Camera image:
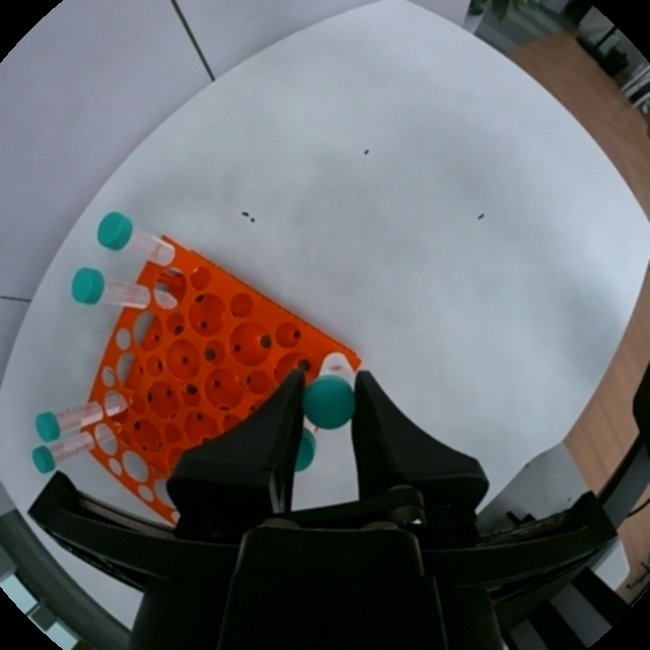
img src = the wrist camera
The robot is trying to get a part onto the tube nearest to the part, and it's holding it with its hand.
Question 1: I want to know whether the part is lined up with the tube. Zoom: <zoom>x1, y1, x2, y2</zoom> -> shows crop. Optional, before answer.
<zoom>280, 350, 400, 470</zoom>
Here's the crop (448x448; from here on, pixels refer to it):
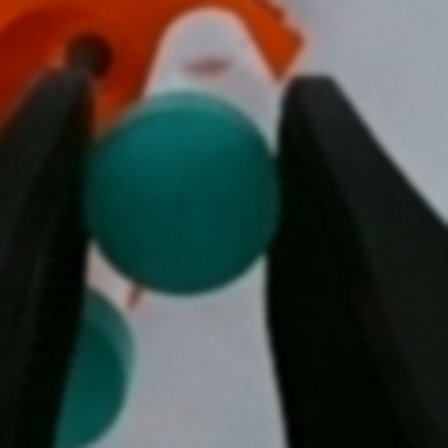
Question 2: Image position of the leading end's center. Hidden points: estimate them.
(181, 183)
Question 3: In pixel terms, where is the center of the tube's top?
(213, 127)
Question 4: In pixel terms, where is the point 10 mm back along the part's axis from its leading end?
(182, 204)
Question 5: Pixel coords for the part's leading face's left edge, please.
(86, 183)
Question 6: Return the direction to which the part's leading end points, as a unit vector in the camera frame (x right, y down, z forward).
[0.01, 0.04, 1.00]
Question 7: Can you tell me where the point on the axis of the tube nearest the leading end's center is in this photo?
(213, 128)
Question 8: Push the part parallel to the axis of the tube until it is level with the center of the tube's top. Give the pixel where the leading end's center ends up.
(181, 183)
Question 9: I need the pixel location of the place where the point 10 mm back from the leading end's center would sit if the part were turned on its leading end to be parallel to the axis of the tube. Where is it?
(181, 206)
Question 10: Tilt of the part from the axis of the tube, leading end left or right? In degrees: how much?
Left, 1 deg
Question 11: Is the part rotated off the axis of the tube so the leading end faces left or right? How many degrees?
Left, 1 deg
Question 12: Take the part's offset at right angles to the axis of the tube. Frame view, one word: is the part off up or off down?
down
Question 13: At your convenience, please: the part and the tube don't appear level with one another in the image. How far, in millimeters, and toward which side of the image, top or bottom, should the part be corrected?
Toward the top, 6.4 mm
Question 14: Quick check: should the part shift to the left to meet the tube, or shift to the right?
It should shift to the right.
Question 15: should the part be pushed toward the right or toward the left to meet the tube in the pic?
toward the right
